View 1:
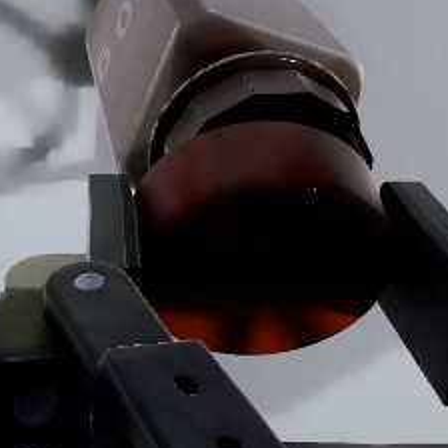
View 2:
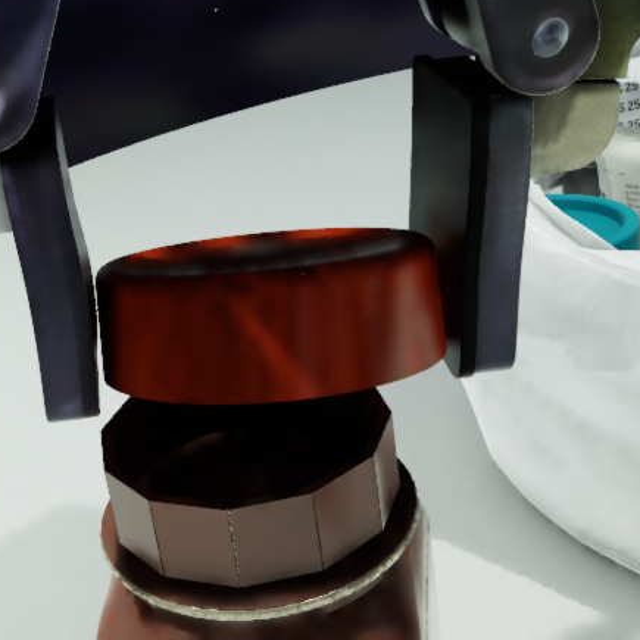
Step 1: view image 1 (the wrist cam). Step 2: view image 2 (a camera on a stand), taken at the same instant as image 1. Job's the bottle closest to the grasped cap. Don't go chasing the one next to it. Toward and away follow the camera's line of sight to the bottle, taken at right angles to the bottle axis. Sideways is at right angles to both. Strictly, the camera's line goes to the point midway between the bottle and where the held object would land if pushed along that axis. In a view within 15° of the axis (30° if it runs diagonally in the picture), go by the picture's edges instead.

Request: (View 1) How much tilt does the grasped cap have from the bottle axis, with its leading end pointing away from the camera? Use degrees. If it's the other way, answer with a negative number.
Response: -9
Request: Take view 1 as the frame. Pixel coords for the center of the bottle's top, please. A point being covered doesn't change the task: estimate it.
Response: [273, 185]
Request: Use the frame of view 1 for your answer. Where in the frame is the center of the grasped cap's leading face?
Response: [252, 216]
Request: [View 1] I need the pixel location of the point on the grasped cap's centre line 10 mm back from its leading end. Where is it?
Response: [260, 257]
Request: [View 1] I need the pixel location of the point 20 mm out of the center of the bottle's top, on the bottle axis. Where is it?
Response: [306, 246]
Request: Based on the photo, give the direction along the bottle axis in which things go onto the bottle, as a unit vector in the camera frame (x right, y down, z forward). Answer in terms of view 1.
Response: [-0.11, -0.43, 0.90]
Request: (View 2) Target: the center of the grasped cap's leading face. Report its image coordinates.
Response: [271, 359]
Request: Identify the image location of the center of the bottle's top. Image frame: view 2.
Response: [241, 420]
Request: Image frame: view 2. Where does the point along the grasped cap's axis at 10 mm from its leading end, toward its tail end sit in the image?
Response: [264, 283]
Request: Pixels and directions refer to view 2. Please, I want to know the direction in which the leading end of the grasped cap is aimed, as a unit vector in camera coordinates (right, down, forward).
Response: [0.10, 0.99, 0.09]
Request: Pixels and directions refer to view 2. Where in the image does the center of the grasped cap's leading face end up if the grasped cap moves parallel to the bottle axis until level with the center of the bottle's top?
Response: [278, 403]
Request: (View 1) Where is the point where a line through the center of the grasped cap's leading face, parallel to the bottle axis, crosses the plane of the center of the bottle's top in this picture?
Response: [243, 197]
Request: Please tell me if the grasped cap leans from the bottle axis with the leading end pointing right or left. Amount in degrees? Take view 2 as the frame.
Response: left, 4°
